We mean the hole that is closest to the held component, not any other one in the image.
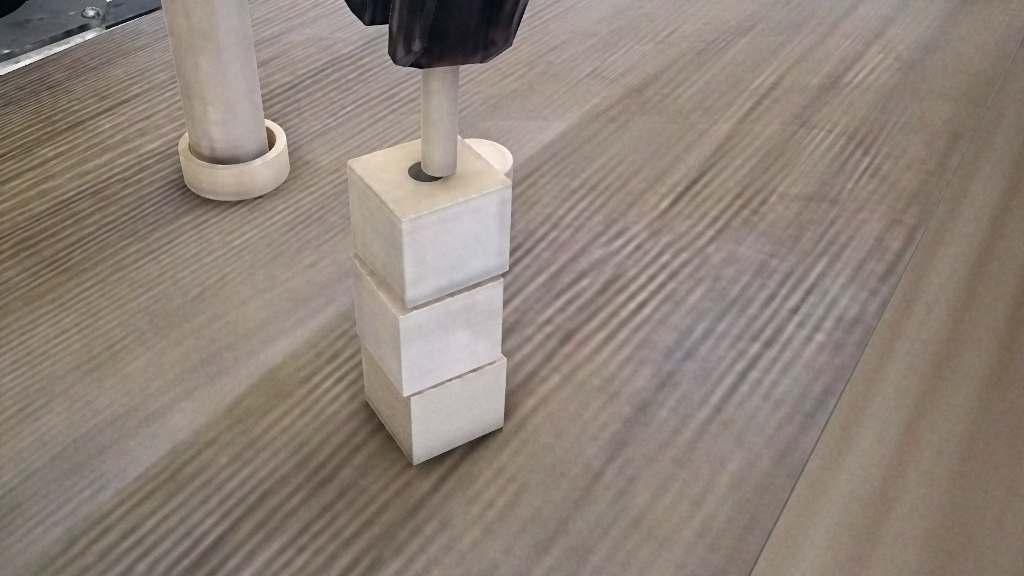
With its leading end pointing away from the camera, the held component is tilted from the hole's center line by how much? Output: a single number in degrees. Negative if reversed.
0

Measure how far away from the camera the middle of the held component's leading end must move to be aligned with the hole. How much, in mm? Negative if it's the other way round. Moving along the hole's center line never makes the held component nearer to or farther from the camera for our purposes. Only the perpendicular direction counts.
0

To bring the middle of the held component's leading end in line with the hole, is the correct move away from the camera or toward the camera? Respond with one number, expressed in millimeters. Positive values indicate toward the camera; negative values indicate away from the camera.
0

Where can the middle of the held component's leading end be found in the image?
[439, 167]

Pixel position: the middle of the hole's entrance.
[427, 170]

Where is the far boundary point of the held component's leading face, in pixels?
[438, 158]

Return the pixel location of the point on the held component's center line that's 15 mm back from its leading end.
[439, 113]

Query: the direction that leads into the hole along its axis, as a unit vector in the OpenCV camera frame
[-0.04, 0.77, 0.63]

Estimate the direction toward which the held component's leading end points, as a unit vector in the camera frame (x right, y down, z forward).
[-0.06, 0.77, 0.64]

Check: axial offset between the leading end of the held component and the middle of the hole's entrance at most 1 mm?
Yes

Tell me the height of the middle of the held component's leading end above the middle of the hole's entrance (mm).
1

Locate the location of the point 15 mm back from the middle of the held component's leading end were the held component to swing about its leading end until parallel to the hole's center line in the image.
[438, 112]

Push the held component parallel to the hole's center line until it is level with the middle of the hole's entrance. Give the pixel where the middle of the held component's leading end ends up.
[439, 170]
